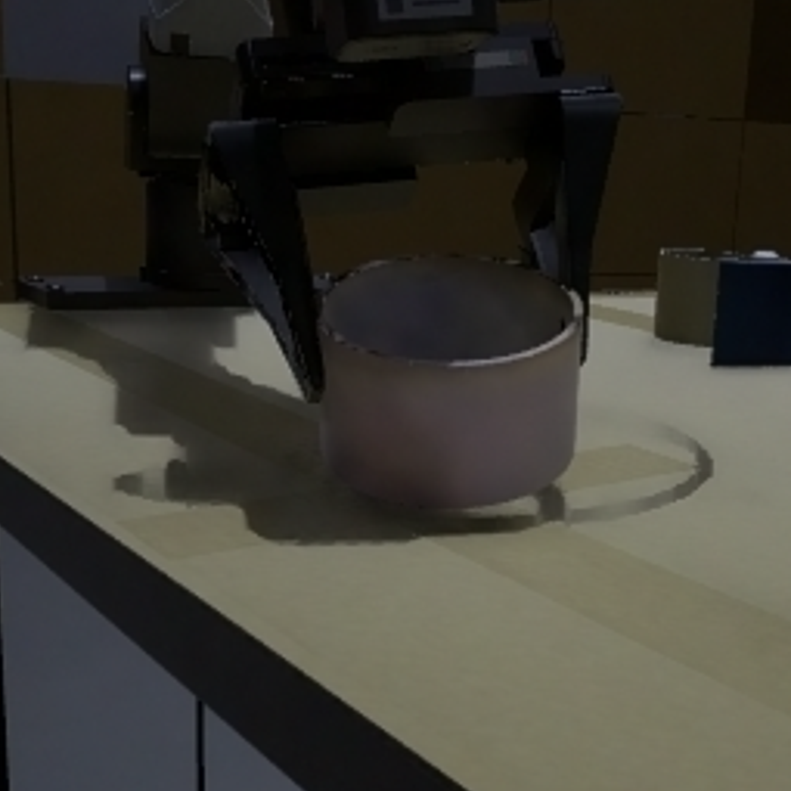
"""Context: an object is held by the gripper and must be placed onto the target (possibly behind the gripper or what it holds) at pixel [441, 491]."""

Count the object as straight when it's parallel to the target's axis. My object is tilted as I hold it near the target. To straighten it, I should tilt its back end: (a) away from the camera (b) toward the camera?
a
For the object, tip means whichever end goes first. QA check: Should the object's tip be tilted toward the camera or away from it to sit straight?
The tip should be tilted 18° toward the camera.
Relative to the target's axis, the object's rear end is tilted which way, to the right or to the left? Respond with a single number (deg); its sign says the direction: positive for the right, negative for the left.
-2
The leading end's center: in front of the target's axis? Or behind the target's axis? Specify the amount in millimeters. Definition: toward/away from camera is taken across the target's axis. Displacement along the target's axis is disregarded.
Unclear from this view: somewhere between 4.0 mm in front and 14.0 mm behind. I'd look again from closer, or from another side.
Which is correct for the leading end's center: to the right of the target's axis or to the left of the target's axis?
Right
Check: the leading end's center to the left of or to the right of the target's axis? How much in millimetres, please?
1.6 mm right
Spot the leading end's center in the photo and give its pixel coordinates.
[448, 442]
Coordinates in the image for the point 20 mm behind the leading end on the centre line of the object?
[448, 387]
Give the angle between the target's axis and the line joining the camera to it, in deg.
76
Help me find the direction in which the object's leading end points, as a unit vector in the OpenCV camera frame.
[-0.03, 0.82, 0.57]
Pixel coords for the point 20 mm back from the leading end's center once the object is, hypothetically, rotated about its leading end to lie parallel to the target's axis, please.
[450, 381]
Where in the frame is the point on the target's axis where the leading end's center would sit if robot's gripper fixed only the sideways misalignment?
[443, 442]
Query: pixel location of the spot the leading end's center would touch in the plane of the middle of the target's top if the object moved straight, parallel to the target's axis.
[446, 491]
